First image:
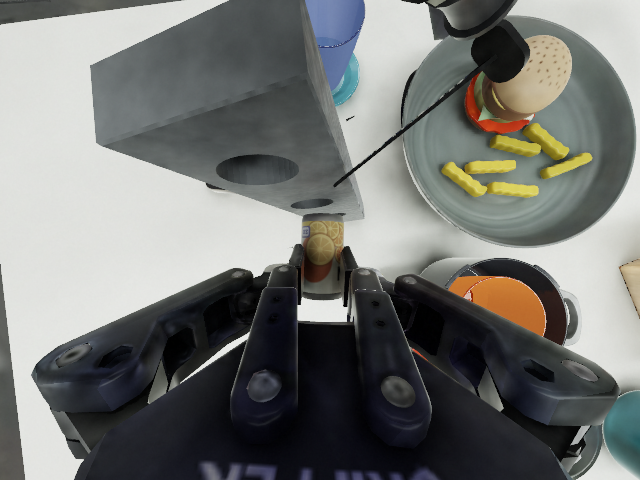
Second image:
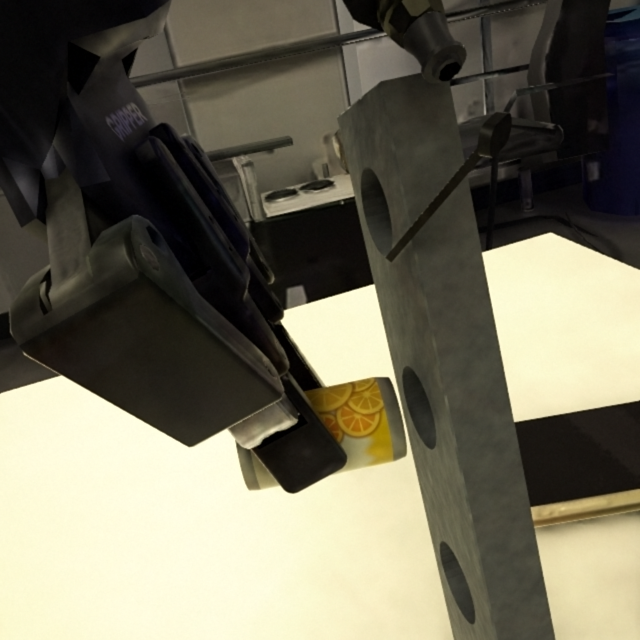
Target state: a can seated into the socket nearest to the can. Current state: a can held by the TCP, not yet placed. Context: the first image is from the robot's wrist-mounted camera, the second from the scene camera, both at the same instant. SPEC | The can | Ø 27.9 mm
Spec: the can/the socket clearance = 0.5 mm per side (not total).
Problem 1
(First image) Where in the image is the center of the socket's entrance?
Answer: (312, 204)
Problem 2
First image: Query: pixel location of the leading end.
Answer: (322, 216)
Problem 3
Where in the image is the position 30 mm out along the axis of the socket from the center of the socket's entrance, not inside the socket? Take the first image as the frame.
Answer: (317, 248)
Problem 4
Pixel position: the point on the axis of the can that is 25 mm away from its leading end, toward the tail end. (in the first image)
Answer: (322, 255)
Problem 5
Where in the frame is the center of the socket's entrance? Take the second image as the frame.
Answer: (418, 407)
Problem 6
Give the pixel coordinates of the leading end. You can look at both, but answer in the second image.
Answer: (397, 416)
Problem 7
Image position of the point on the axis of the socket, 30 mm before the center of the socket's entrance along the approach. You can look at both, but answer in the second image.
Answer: (333, 433)
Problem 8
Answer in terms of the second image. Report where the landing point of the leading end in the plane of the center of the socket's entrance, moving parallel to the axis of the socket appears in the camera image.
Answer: (424, 407)
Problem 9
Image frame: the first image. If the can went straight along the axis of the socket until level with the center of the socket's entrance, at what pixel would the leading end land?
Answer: (321, 202)
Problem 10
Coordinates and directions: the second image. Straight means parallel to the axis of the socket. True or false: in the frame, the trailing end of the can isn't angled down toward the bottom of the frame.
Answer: True
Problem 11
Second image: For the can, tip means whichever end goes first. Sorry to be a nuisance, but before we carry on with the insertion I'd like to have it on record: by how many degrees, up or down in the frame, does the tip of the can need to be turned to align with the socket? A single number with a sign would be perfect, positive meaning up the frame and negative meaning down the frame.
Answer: +5°
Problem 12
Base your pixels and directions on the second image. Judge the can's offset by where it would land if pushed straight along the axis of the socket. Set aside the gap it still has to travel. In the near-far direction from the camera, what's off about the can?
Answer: It's too near the camera.
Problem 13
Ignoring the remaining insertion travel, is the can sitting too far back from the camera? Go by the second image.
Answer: No.
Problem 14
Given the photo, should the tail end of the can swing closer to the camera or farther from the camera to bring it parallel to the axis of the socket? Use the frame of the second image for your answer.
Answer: closer
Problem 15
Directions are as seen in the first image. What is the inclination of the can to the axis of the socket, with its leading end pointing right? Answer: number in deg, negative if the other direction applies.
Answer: 8
